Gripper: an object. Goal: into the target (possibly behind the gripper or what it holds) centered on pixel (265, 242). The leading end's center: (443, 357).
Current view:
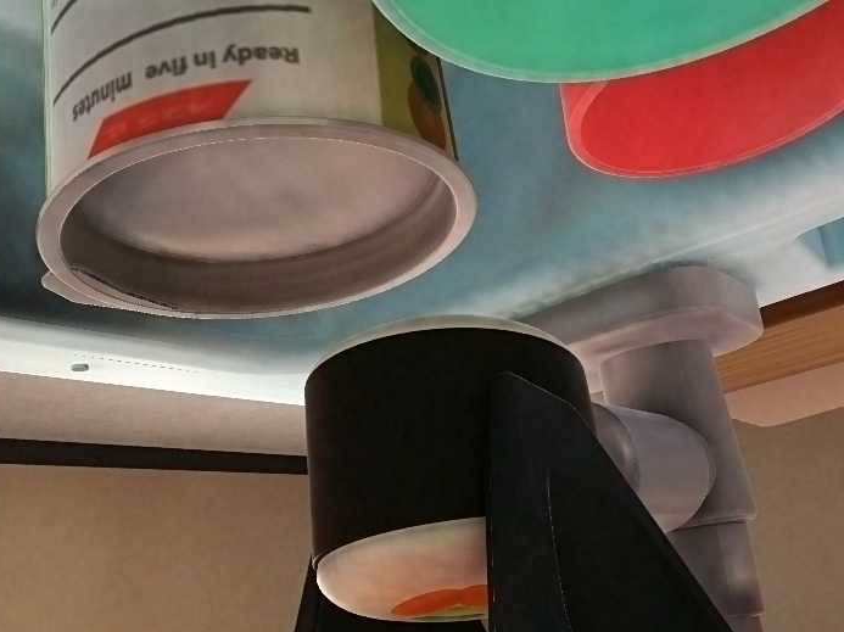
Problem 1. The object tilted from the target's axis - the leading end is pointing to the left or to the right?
Right

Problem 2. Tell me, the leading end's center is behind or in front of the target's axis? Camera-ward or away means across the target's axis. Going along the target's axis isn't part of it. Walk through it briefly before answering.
Leading end at (443, 357), target at (265, 242)
Gap along the axis ≈ 25.7 mm
Pushed straight in, it lands at (415, 187)
Its miss has a component of 34.4 px toward the viewer
Scale that way ≈ 2.98 px/mm
Offset = 34.4 / 2.98 = 11.5 mm
So: In front

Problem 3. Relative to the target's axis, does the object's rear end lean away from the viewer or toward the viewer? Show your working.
If it were straight, the object would be seen about 74° from end-on
It's seen about 63° from end-on
Its rear end leans 74 - 63 = 11° toward the viewer, so its leading end points away from the viewer
So: Toward

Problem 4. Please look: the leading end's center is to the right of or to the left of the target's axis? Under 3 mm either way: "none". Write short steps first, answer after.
Leading end at (443, 357), target at (265, 242)
Gap along the axis ≈ 25.7 mm
Pushed straight in, it lands at (415, 187)
Its miss has a component of 155.6 px to the right
Scale that way ≈ 6.68 px/mm
Offset = 155.6 / 6.68 = 23.3 mm
So: Right

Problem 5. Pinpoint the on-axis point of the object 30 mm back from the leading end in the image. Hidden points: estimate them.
(474, 581)

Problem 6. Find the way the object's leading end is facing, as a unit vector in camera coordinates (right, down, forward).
[-0.09, -0.88, 0.46]
